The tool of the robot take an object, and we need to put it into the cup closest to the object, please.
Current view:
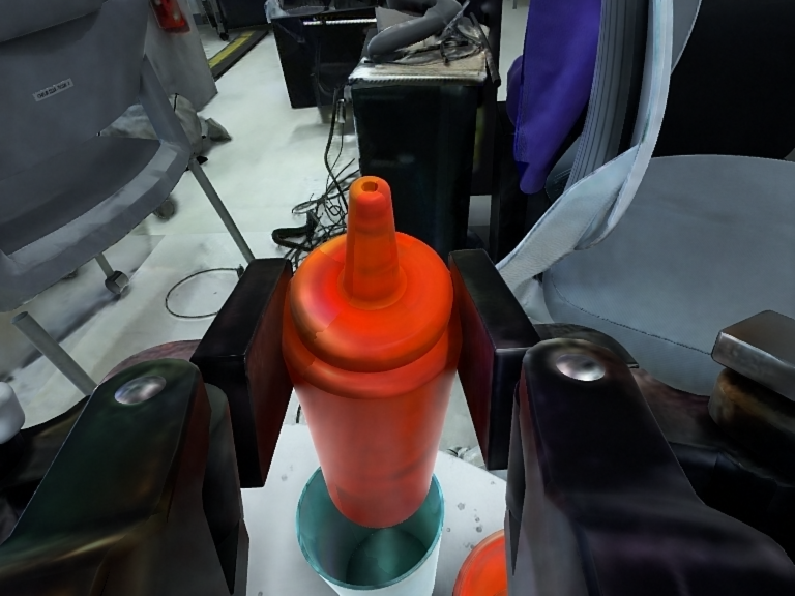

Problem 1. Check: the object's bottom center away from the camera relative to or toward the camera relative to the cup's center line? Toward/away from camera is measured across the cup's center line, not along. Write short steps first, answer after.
Bottom at (378, 470), cup at (370, 507)
Gap along the axis ≈ 9.9 mm
Pushed straight in, it lands at (382, 485)
Its miss has a component of 17.4 px away from the camera
Scale that way ≈ 2.91 px/mm
Offset = 17.4 / 2.91 = 6.0 mm
So: Away
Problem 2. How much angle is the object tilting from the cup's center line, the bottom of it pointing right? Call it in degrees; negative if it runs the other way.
-3
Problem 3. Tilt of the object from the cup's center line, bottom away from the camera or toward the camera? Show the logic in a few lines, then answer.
Bottom at (378, 470)
50 mm back along its center line: (381, 412)
If it were straight, that would be at (356, 372)
The difference has a component of 40.9 px toward the camera
At about 3.29 px/mm, that's 40.9 / 3.29 = 12.4 mm
Its top leans asin(12.4 / 50) = 14° that way, so its bottom points away from the camera
So: Away
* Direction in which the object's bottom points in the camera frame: [-0.04, 0.58, 0.81]
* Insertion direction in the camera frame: [0.09, 0.75, 0.66]
